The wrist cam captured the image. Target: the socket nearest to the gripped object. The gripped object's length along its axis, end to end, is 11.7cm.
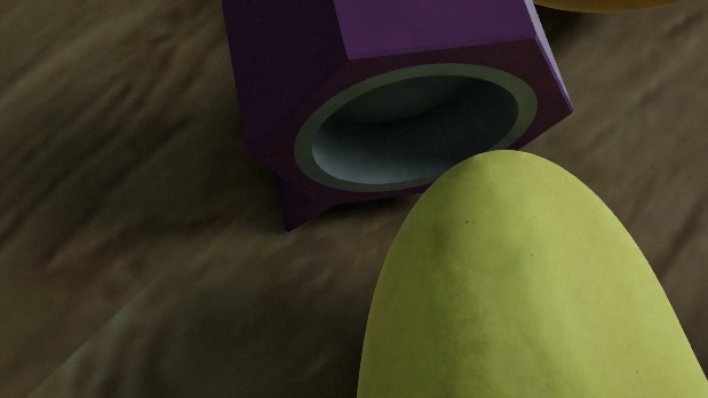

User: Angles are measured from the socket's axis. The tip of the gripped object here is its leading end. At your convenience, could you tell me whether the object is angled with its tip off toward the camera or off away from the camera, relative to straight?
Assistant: Toward
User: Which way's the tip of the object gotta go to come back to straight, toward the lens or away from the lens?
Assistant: Away
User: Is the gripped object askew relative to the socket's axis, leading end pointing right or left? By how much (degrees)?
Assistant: 12° right
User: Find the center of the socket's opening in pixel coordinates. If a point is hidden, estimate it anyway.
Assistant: (414, 133)
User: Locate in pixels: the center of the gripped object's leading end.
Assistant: (500, 156)
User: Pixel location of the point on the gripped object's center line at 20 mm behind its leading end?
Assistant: (510, 271)
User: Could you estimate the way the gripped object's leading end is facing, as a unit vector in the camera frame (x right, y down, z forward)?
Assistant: [0.03, -0.92, 0.40]
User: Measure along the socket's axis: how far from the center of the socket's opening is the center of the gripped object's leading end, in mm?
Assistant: 8.2 mm
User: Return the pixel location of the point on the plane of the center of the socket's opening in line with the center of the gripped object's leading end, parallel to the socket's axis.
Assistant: (487, 115)
